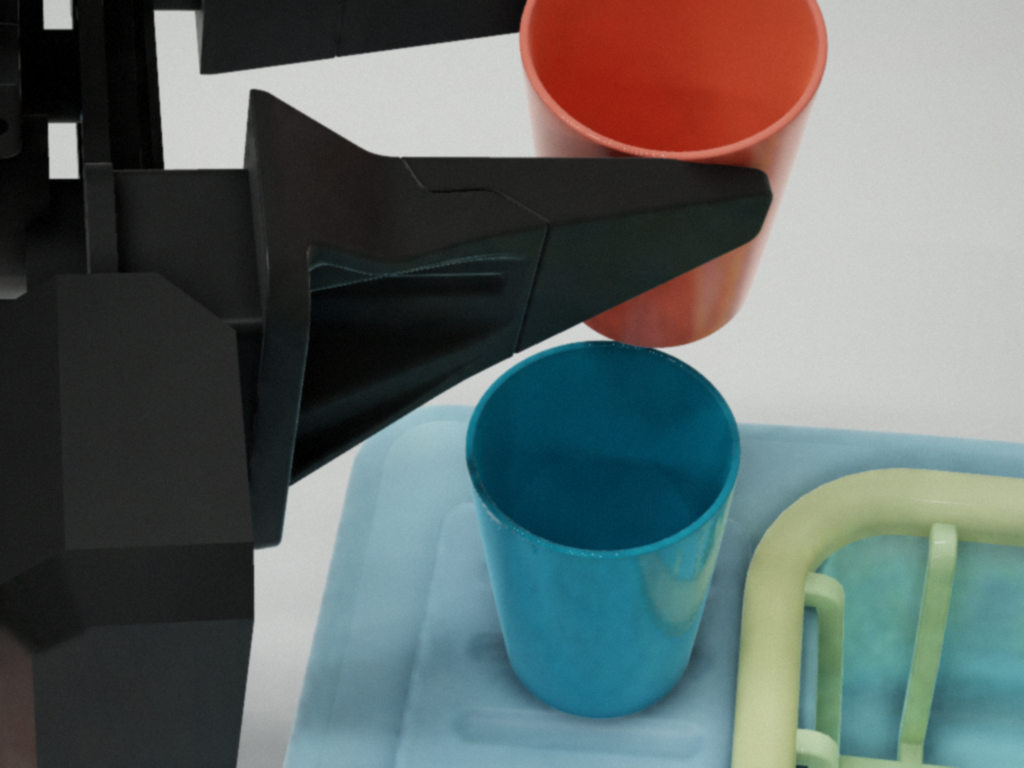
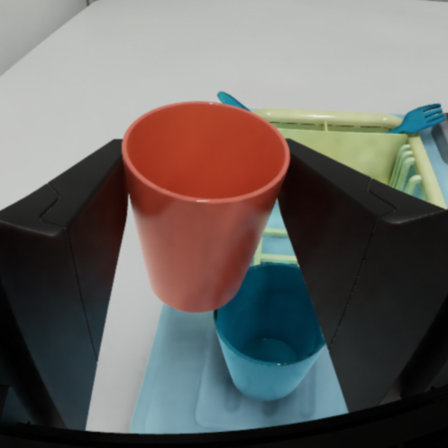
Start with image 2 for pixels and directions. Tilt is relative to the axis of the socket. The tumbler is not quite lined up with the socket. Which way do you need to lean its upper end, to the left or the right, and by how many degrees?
To the left, 8°
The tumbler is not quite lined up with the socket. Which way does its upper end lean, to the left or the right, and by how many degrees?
To the right, 8°
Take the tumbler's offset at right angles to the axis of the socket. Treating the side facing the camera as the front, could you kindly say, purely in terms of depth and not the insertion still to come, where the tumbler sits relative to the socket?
Behind it
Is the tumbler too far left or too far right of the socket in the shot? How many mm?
Left, 26.2 mm
